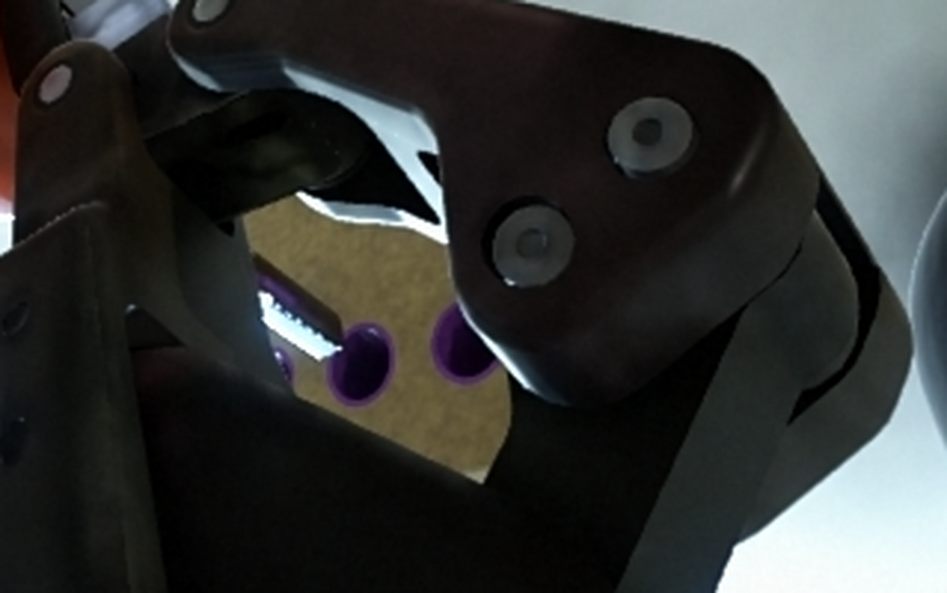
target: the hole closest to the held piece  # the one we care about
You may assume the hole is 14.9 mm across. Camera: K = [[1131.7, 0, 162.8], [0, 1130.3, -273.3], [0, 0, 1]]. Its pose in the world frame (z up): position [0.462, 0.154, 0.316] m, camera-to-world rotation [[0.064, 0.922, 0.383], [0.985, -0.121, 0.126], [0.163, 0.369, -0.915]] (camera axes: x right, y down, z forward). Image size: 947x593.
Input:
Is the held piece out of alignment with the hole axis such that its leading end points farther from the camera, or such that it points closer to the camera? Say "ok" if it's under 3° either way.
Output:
Farther
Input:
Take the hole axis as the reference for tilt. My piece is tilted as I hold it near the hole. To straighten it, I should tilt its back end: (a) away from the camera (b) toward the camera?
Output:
a
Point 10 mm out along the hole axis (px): (334, 342)
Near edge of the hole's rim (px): (383, 382)
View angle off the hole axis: 41°
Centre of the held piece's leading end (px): (342, 346)
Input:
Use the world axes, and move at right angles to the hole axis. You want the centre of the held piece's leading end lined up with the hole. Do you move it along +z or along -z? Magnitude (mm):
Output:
0.9 mm +z
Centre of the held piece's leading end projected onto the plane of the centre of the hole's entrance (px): (359, 360)
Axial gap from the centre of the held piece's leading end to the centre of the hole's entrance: 6.5 mm
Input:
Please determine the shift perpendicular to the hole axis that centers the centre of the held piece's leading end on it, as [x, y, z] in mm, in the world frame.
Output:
[-0.1, 0.1, 0.9]
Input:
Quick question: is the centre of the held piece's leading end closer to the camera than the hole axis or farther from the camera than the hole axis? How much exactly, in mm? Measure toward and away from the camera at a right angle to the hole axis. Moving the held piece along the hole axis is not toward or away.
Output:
0.9 mm farther
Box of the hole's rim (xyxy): [332, 328, 390, 400]
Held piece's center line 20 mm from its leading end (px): (306, 320)
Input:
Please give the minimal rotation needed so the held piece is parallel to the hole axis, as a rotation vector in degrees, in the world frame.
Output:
[9, -13, 6]
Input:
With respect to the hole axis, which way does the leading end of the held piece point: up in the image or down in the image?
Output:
Up
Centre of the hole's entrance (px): (360, 363)
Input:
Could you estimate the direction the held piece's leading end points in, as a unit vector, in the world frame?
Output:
[0.84, 0.47, -0.28]
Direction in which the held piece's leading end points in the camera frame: [0.47, 0.61, 0.63]
